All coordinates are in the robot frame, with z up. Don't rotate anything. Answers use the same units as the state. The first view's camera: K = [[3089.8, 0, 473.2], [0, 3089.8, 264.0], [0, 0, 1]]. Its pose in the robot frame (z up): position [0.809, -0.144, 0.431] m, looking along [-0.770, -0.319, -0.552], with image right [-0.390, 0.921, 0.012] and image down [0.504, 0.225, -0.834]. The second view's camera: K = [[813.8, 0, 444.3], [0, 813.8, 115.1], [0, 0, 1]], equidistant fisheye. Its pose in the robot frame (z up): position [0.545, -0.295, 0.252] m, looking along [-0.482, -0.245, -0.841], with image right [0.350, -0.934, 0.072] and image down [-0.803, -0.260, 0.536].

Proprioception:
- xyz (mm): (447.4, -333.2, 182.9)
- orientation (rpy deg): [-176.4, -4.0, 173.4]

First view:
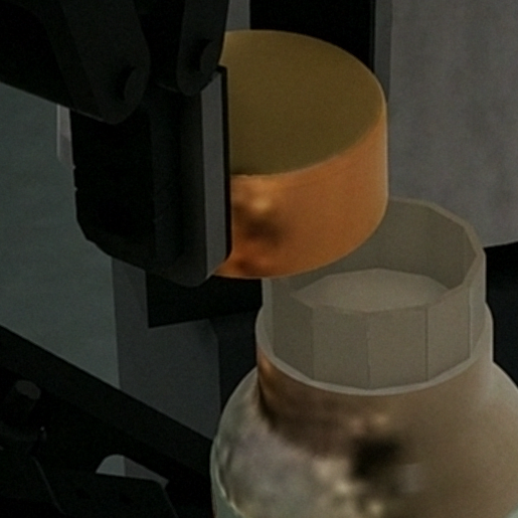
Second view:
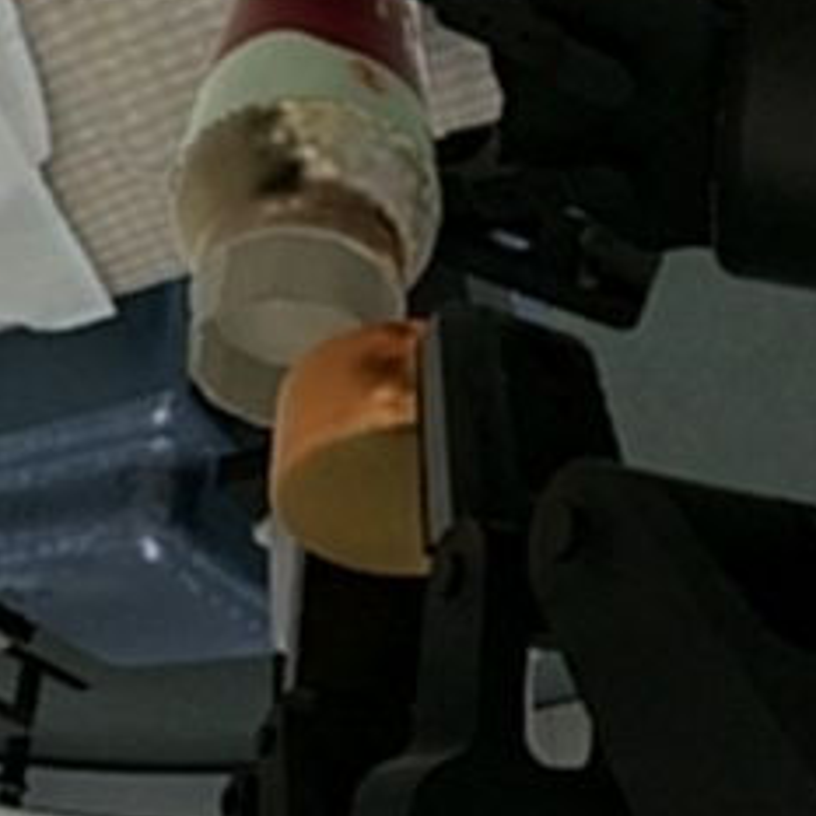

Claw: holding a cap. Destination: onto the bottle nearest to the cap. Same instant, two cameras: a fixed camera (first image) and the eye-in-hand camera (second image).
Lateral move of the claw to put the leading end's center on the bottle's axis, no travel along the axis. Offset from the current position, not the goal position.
(-3.4, 18.1, 0.0)
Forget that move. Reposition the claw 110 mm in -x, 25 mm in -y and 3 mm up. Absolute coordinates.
(337.4, -358.2, 185.9)
